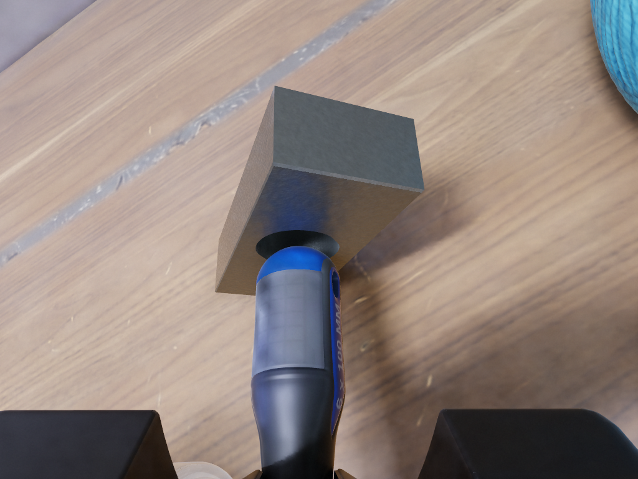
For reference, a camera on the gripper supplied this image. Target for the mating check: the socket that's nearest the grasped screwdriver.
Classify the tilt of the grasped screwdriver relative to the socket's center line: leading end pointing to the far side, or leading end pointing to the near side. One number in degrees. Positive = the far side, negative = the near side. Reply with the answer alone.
5

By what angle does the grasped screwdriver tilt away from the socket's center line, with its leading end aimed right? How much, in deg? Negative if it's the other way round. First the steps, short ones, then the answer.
Leading end at (298, 252)
50 mm back along its center line: (298, 372)
If it were straight, that would be at (299, 375)
The difference has a component of 0.8 px left
At about 2.71 px/mm, that's 0.8 / 2.71 = 0.3 mm
Its tail end leans asin(0.3 / 50) = 0° that way
Answer: 0

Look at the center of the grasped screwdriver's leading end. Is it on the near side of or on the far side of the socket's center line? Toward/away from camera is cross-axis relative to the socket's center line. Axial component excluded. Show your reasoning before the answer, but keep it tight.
Leading end at (298, 252), socket at (297, 248)
Gap along the axis ≈ 0.6 mm
Pushed straight in, it lands at (298, 251)
Its miss has a component of 2.8 px to the far side
Scale that way ≈ 0.98 px/mm
Offset = 2.8 / 0.98 = 2.9 mm
Answer: Far side

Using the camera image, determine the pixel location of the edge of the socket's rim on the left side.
(255, 249)

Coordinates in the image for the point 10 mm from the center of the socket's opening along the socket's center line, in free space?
(297, 271)

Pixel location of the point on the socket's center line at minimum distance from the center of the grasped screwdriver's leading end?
(297, 250)
